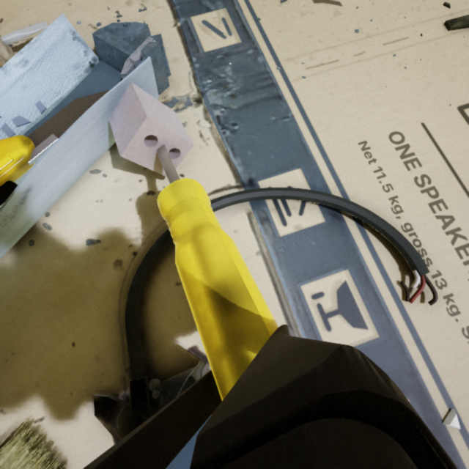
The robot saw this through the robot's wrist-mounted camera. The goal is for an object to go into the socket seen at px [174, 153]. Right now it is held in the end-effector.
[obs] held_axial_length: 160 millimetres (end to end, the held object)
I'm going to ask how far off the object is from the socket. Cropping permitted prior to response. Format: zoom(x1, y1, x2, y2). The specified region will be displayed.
zoom(110, 100, 210, 200)
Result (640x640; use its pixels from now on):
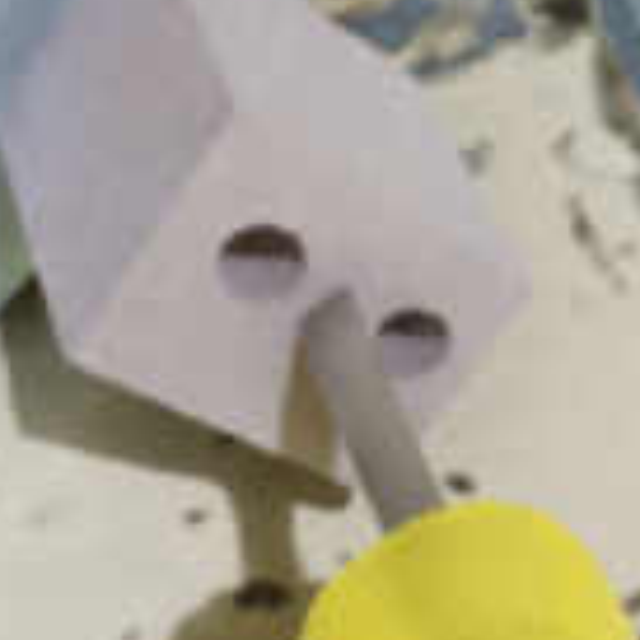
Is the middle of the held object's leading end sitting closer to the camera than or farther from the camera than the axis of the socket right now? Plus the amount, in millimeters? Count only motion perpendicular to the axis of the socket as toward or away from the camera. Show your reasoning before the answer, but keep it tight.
Leading end at (322, 305), socket at (411, 345)
Gap along the axis ≈ 0.3 mm
Pushed straight in, it lands at (321, 303)
Its miss has a component of 74.5 px closer to the camera
Scale that way ≈ 8.62 px/mm
Offset = 74.5 / 8.62 = 8.6 mm
Answer: closer, 8.6 mm
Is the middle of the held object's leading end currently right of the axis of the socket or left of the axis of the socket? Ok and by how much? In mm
left, 6.3 mm
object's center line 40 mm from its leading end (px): (434, 567)
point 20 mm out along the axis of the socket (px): (470, 464)
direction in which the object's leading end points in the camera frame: [-0.39, -0.74, 0.55]
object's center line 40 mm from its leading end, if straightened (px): (442, 567)
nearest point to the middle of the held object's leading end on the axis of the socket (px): (412, 347)
